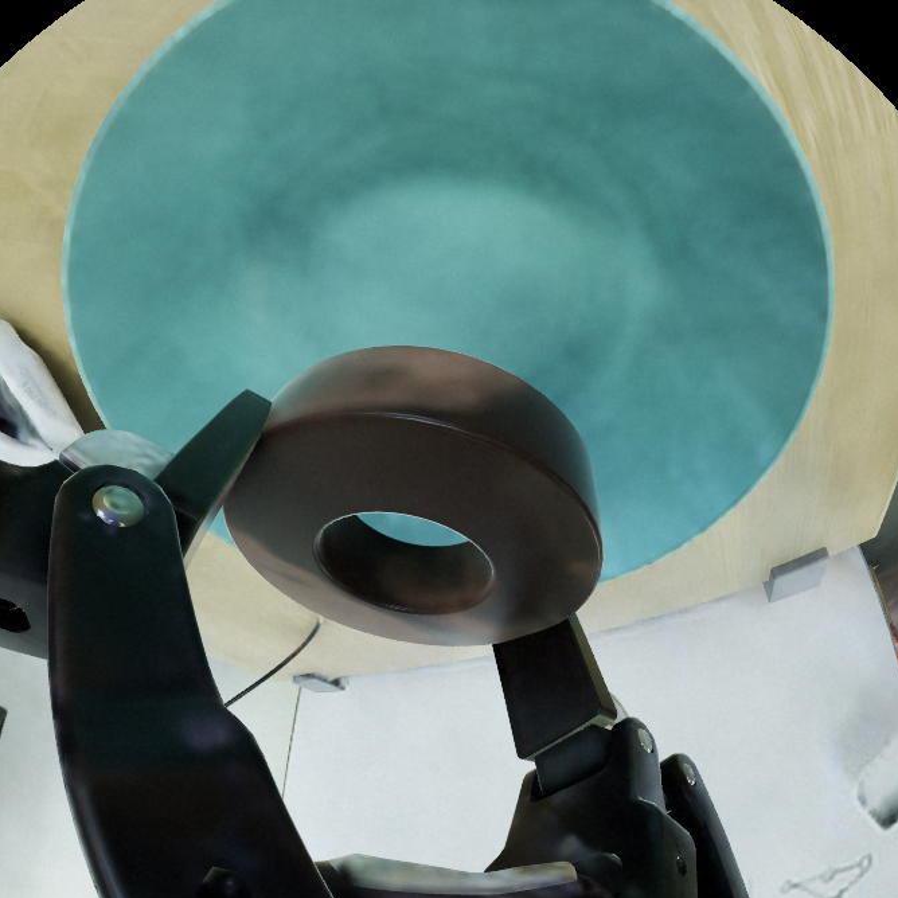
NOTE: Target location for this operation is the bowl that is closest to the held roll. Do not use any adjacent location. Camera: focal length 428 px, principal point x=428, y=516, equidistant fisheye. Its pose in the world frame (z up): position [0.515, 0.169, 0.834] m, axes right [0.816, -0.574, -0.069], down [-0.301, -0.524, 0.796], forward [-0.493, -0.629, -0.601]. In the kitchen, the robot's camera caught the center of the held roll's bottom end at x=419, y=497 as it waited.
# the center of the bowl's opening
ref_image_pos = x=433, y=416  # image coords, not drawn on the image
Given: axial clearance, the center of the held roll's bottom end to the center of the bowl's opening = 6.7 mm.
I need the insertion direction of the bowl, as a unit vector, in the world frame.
[0.00, 0.00, -1.00]
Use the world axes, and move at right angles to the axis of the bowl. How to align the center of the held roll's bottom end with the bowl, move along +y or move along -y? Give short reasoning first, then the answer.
Move right ≈ 1.2 mm, along [0.77, -0.64, 0.00]
Move farther from the camera ≈ -17.4 mm, along [-0.64, -0.77, 0.00]
y: 1.2 × -0.64 + -17.4 × -0.77 = 12.6 mm
=> +y
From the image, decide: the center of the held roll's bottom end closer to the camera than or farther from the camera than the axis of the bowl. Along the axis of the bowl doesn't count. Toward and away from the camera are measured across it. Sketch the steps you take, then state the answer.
Leading end at x=419, y=497, bowl at x=433, y=416
Gap along the axis ≈ 6.7 mm
Pushed straight in, it lands at x=421, y=475
Its miss has a component of 58.9 px farther from the camera
Scale that way ≈ 3.38 px/mm
Offset = 58.9 / 3.38 = 17.4 mm
=> farther
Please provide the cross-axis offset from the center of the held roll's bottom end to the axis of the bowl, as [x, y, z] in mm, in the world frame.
[12.0, 12.7, 0.0]
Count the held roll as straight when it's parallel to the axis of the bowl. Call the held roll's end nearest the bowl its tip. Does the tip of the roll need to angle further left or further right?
Further left
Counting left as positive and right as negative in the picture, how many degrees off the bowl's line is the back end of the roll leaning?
5°
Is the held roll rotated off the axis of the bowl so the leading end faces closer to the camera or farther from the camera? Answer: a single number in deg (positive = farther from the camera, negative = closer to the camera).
+1
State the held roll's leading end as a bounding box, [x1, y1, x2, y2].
[259, 341, 595, 585]
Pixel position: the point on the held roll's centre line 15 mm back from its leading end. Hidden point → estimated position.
x=406, y=554
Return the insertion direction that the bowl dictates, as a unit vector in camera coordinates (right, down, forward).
[0.07, -0.80, 0.60]
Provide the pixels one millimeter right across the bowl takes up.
5.1
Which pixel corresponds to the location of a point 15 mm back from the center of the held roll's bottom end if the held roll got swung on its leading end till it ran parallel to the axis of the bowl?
x=413, y=556
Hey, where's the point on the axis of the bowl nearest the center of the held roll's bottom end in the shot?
x=431, y=439
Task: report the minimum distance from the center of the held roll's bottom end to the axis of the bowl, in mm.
17.4 mm
